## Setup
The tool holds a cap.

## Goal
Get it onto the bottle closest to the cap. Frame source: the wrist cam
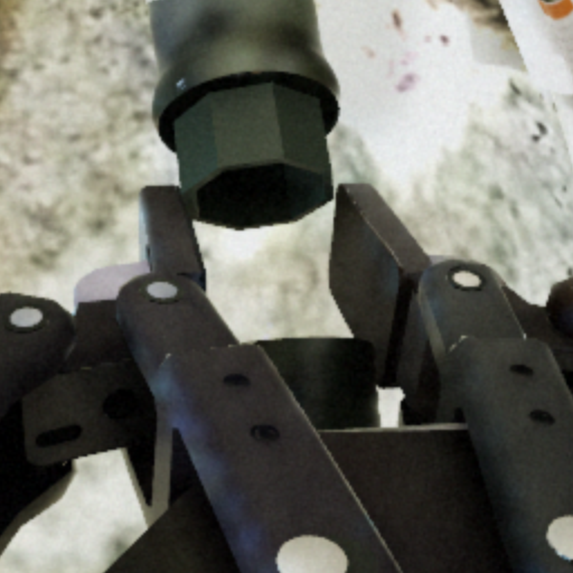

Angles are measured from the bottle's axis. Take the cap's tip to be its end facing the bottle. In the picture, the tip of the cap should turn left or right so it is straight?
left
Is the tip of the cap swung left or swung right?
It's swung right.
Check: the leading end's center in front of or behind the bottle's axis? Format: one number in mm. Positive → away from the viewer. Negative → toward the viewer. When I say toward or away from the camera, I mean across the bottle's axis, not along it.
12
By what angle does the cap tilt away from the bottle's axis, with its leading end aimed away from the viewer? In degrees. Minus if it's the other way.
-8
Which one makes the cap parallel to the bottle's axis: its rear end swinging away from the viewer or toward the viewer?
Toward
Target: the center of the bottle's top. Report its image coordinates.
(259, 197)
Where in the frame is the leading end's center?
(280, 354)
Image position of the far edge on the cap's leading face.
(282, 367)
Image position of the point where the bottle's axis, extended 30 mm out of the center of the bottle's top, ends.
(280, 378)
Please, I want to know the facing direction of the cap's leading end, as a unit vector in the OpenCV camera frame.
[-0.03, -0.97, 0.24]
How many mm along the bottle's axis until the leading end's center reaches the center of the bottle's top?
23 mm
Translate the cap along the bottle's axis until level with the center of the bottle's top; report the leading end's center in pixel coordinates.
(265, 226)
